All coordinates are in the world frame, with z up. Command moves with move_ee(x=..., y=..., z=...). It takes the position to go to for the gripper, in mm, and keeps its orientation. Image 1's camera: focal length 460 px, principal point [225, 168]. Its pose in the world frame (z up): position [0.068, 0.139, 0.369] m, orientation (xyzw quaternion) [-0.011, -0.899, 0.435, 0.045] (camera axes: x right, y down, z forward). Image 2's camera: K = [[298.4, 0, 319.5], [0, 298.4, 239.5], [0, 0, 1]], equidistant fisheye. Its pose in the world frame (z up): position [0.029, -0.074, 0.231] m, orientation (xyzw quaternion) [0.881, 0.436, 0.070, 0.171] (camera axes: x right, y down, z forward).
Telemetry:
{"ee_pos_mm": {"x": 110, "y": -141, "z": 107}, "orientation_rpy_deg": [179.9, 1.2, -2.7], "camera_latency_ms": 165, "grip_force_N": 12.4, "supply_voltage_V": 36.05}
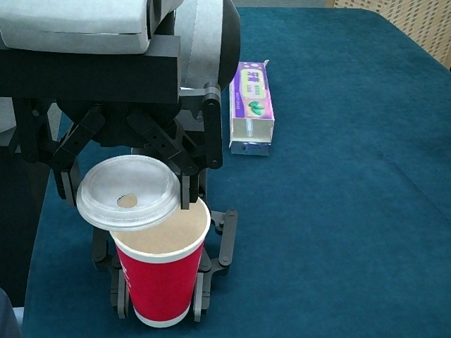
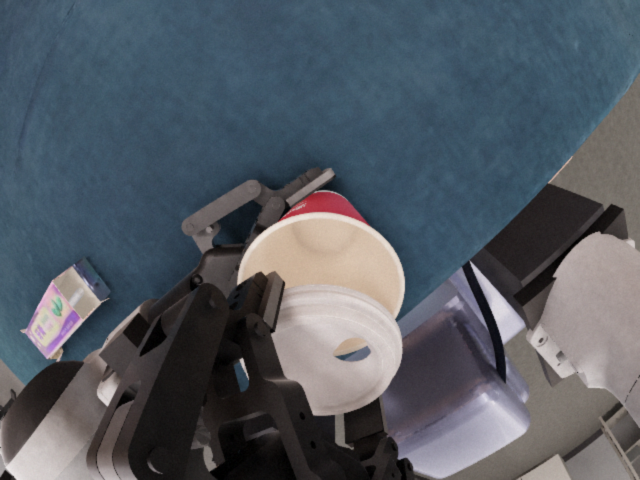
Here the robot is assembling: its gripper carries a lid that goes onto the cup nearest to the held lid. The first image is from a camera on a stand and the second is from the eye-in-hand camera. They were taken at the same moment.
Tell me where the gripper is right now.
{"x": 110, "y": -141, "z": 107}

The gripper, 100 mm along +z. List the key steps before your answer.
Now at {"x": 110, "y": -141, "z": 107}
Move by {"x": 0, "y": 0, "z": 100}
x: 110 + 0 = 110
y: -141 + 0 = -141
z: 107 + 100 = 207
Answer: move_ee(x=110, y=-141, z=207)

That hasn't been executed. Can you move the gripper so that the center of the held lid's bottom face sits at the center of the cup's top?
move_ee(x=85, y=-122, z=102)
